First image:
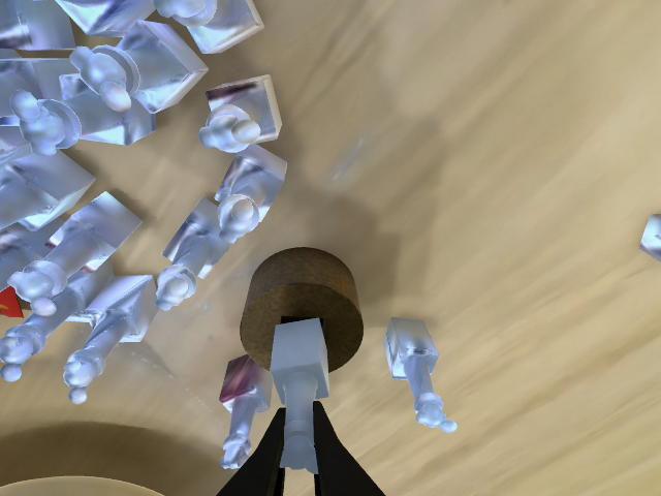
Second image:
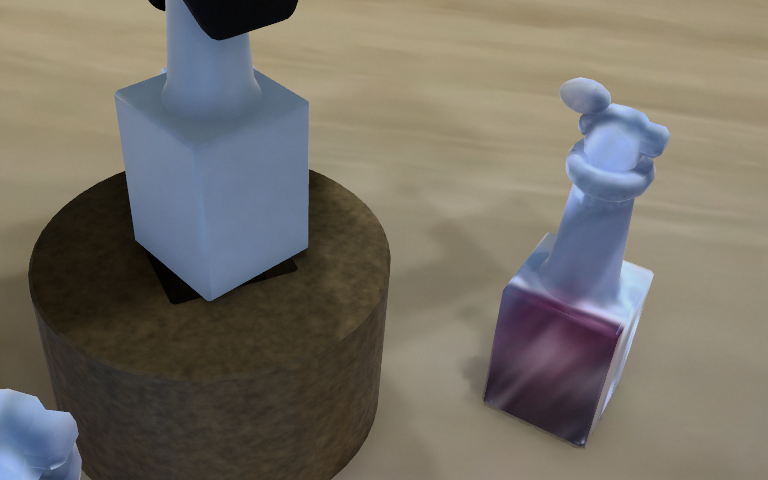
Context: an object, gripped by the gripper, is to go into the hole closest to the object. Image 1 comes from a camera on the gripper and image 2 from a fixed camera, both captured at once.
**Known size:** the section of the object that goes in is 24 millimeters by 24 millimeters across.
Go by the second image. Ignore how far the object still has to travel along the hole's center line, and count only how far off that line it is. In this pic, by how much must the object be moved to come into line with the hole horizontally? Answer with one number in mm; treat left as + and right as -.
+2 mm
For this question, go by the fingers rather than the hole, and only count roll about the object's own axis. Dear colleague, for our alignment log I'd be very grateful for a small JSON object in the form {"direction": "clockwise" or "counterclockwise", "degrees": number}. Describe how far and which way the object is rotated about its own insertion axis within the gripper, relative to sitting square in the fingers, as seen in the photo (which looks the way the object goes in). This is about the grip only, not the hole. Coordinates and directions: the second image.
{"direction": "counterclockwise", "degrees": 12}
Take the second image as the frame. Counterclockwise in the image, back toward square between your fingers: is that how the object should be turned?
No
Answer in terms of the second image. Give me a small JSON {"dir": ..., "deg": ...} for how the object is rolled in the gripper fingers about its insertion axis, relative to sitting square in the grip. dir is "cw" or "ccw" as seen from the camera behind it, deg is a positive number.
{"dir": "ccw", "deg": 12}
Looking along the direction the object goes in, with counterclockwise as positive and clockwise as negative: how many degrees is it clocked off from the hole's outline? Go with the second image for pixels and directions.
17°
